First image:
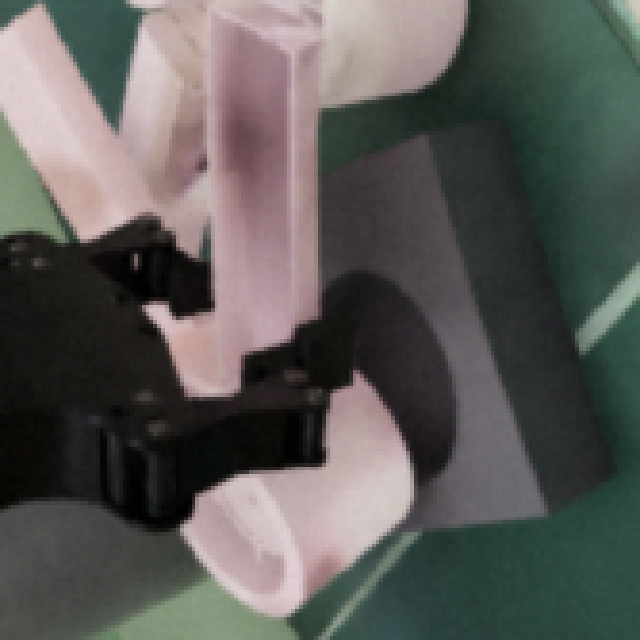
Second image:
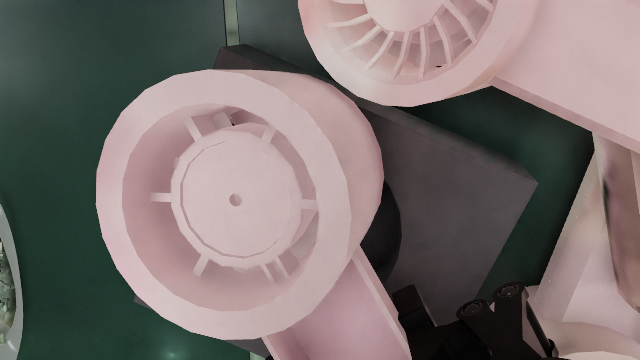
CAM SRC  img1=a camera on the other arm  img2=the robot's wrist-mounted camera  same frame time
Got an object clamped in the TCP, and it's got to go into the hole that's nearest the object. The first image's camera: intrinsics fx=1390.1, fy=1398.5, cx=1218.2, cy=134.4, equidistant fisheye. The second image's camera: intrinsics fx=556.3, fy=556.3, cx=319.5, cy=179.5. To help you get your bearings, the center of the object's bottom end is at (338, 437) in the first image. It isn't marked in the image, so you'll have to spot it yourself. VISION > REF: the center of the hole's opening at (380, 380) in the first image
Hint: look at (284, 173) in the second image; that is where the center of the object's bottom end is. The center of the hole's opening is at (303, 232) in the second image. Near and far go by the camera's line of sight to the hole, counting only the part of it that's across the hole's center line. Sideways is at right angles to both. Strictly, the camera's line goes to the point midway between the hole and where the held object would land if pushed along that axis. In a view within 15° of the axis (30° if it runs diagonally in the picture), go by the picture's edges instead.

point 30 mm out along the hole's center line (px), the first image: (304, 412)
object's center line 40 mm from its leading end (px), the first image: (245, 505)
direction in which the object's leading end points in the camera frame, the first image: [0.21, -0.31, 0.93]
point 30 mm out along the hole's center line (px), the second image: (287, 271)
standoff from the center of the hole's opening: 8 mm
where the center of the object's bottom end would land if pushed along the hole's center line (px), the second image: (289, 166)
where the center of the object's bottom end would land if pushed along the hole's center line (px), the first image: (358, 428)
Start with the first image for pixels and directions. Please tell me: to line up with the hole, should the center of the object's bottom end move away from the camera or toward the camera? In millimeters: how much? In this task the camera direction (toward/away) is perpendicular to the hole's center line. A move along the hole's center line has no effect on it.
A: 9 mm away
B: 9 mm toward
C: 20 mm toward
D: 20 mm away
C
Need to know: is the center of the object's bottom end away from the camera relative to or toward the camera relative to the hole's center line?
away
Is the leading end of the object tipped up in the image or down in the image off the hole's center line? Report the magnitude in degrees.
up, 9.2 degrees
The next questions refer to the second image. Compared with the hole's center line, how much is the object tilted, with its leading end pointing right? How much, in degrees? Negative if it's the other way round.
+9.4
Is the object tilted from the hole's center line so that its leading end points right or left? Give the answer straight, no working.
right
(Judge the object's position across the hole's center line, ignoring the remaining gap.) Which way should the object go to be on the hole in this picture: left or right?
right
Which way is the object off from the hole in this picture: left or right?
left
